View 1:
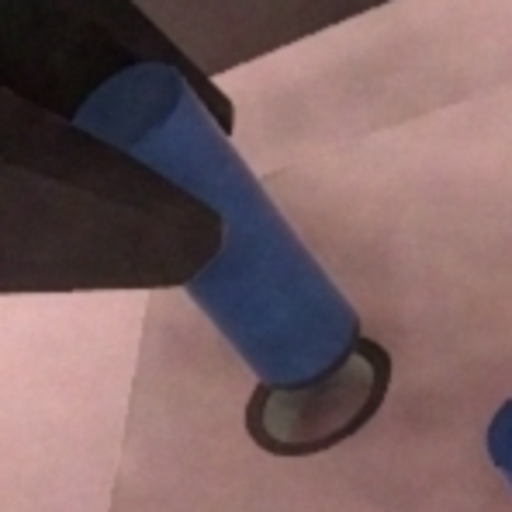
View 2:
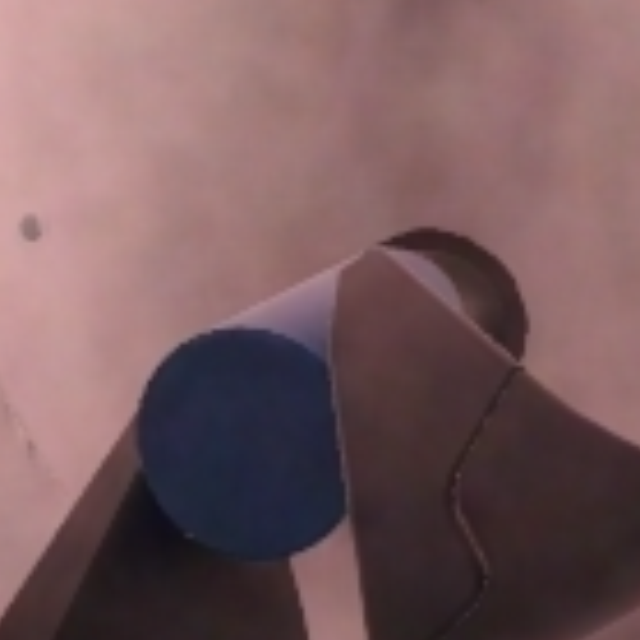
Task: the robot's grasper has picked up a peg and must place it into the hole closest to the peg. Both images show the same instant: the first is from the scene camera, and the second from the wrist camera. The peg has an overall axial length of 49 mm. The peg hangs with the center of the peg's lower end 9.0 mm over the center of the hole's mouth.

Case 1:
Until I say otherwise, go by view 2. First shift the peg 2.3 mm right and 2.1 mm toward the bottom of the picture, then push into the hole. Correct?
Not yet. Tilt the peg's tail end 4 deg left and 3 deg toward the bottom of the picture, pivoting on its leading end. Then make that move, and guide it straight in.
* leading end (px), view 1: (307, 345)
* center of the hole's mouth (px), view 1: (315, 395)
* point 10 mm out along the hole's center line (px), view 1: (283, 350)
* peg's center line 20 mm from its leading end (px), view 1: (238, 258)
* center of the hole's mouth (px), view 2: (431, 327)
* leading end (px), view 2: (390, 324)
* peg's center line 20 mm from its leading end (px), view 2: (346, 361)
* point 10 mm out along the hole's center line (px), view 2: (409, 347)
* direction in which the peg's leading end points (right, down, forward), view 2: [0.20, -0.13, 0.97]
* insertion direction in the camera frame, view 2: [0.26, -0.17, 0.95]
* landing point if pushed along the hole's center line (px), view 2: (411, 307)
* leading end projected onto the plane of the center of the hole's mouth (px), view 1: (336, 386)
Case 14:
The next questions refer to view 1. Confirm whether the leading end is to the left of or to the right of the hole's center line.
right
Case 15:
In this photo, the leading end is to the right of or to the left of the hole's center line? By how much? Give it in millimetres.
3.0 mm right
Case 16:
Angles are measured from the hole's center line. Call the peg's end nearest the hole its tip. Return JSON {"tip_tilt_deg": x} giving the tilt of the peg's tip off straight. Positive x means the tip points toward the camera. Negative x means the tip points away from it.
{"tip_tilt_deg": -4}
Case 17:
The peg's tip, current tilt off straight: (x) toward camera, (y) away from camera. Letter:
y
